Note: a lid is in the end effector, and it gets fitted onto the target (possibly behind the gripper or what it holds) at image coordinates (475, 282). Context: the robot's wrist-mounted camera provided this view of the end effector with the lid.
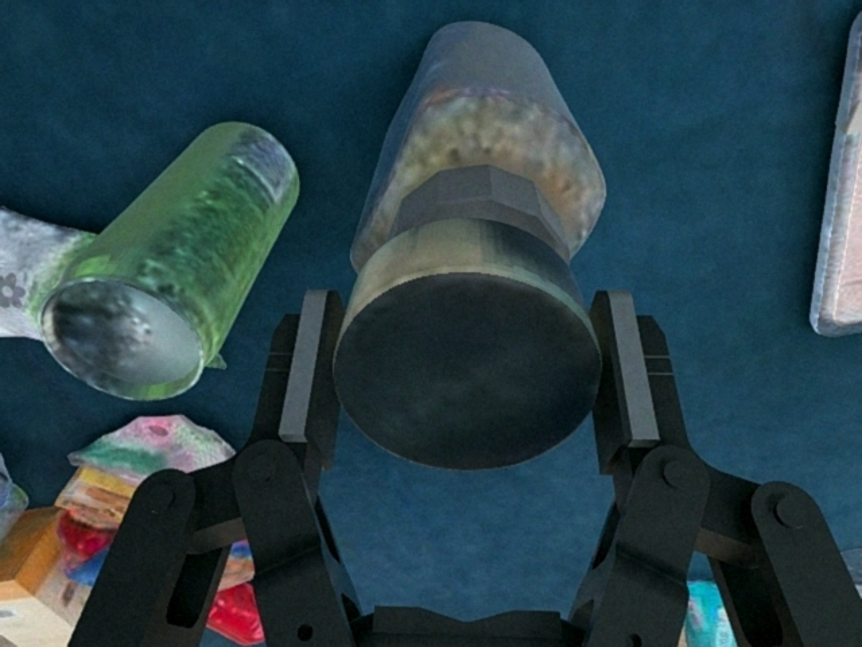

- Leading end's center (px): (464, 323)
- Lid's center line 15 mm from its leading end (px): (465, 359)
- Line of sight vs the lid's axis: 36°
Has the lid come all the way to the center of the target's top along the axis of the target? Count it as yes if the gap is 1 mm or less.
No
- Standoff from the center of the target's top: 19 mm
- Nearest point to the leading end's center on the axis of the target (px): (477, 323)
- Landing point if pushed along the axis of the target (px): (463, 282)
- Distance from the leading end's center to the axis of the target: 3 mm
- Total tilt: 1°
